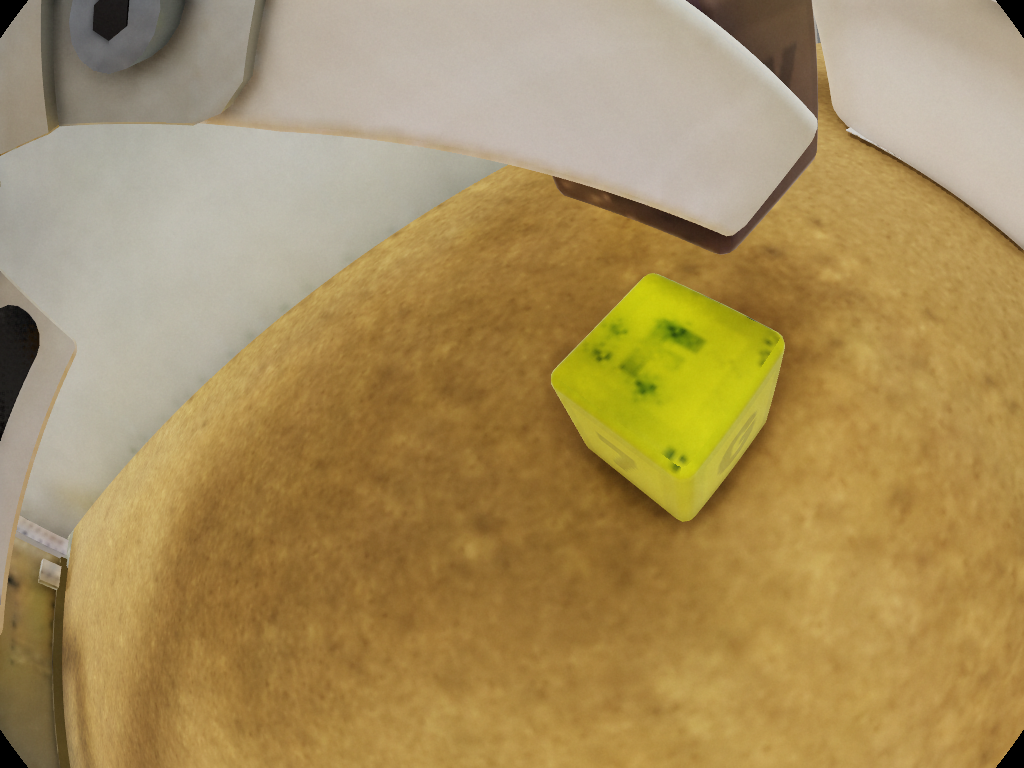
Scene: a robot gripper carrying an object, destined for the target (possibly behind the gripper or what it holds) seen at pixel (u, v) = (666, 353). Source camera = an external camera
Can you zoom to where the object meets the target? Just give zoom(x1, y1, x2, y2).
zoom(380, 0, 990, 610)
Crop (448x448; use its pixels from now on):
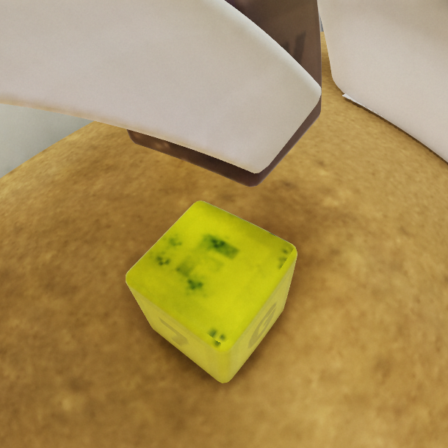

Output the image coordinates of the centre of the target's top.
[210, 259]

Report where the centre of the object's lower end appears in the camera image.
[228, 127]

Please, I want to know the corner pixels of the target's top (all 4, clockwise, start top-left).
[197, 196], [299, 245], [223, 349], [121, 274]

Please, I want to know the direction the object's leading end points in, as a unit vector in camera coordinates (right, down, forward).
[0.37, 0.52, 0.77]

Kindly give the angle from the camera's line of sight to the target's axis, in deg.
36°

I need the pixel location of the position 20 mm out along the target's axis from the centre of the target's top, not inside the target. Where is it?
[201, 205]

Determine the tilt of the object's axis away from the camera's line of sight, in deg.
59°

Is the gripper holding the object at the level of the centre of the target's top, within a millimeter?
no

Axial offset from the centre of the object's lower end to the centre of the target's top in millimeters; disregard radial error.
26 mm

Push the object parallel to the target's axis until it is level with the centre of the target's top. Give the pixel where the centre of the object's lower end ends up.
[236, 201]

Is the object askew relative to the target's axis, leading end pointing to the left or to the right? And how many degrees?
0°

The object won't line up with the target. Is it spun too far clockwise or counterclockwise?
It's spun 2° too far clockwise.

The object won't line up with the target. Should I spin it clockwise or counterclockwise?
Spin it 2° counterclockwise.

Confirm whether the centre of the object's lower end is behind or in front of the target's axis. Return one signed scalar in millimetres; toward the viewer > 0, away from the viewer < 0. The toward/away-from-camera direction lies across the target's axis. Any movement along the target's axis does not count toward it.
-21

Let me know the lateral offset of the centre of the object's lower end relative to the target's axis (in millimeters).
22 mm
